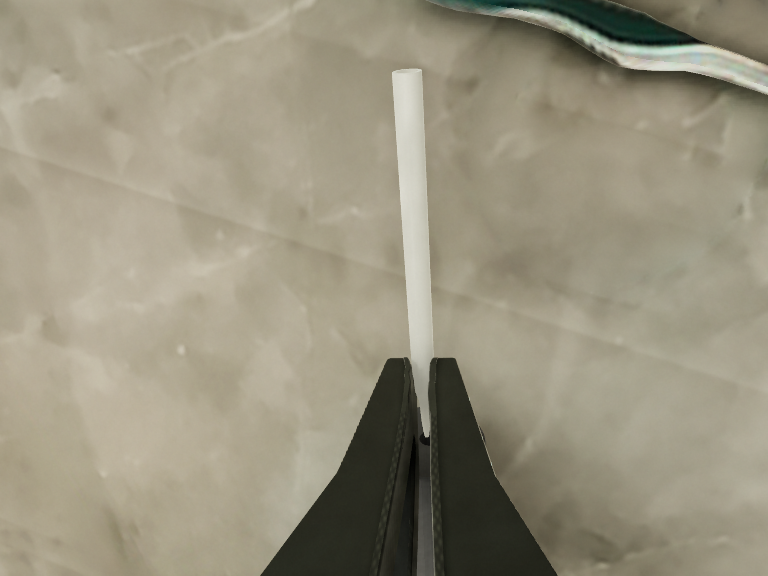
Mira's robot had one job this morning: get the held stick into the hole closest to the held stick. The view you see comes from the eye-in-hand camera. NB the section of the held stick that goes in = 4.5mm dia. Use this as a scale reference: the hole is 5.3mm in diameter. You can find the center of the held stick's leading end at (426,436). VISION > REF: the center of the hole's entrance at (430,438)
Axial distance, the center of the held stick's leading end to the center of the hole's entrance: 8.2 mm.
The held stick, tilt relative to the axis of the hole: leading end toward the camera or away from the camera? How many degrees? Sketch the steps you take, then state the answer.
If it were straight, the held stick would be seen about 51° from end-on
It's seen about 45° from end-on
Its back end leans 51 - 45 = 6° toward the camera, so its leading end points away from the camera
Answer: away, 6 degrees
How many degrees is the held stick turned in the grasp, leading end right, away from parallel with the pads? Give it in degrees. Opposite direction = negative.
-1
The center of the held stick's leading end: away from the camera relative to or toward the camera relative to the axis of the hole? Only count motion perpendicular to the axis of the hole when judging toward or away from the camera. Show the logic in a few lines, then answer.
Leading end at (426,436), hole at (430,438)
Gap along the axis ≈ 8.2 mm
Pushed straight in, it lands at (427,465)
Its miss has a component of 26.8 px toward the camera
Scale that way ≈ 2.83 px/mm
Offset = 26.8 / 2.83 = 9.5 mm
Answer: toward
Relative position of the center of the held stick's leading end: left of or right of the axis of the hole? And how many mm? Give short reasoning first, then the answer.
Leading end at (426,436), hole at (430,438)
Gap along the axis ≈ 8.2 mm
Pushed straight in, it lands at (427,465)
Its miss has a component of 3.3 px left
Scale that way ≈ 4.22 px/mm
Offset = 3.3 / 4.22 = 0.8 mm
Answer: left, 0.8 mm
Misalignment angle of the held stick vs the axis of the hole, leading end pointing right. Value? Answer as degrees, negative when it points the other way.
1
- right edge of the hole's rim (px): (441,438)
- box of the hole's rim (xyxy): [419, 431, 441, 445]
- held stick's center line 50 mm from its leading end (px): (415,231)
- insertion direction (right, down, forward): [0.06, 0.92, 0.39]
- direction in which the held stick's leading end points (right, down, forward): [0.08, 0.87, 0.50]
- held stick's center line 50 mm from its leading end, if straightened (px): (419,220)
